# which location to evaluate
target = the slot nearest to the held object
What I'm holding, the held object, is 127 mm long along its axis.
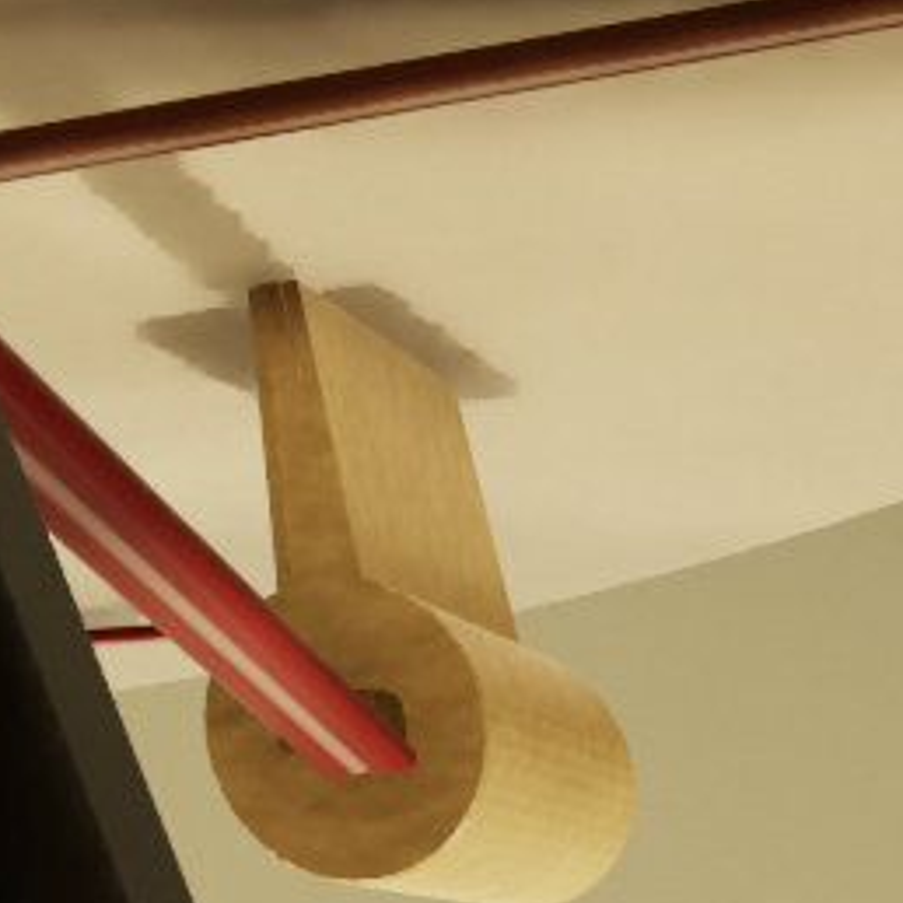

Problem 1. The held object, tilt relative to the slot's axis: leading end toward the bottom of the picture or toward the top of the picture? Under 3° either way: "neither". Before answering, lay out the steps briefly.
Leading end at (366, 759)
50 mm back along its center line: (60, 473)
If it were straight, that would be at (4, 660)
The difference has a component of 196.0 px toward the top of the picture
At about 22.46 px/mm, that's 196.0 / 22.46 = 8.7 mm
Its tail end leans asin(8.7 / 50) = 10° that way, so its leading end points toward the bottom of the picture
Answer: down
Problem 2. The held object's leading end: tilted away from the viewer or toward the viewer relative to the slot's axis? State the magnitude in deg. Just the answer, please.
0°
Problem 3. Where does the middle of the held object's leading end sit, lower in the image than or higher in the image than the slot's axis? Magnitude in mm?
lower, 1.6 mm
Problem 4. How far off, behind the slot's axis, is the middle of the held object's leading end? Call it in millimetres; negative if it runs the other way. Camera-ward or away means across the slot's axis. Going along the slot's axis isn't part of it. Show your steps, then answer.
Leading end at (366, 759), slot at (340, 725)
Gap along the axis ≈ 4.3 mm
Pushed straight in, it lands at (389, 766)
Its miss has a component of 55.4 px toward the viewer
Scale that way ≈ 16.22 px/mm
Offset = 55.4 / 16.22 = 3.4 mm
Answer: -3.4
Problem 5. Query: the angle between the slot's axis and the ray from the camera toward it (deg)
19°
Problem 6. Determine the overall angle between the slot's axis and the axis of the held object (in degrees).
10°
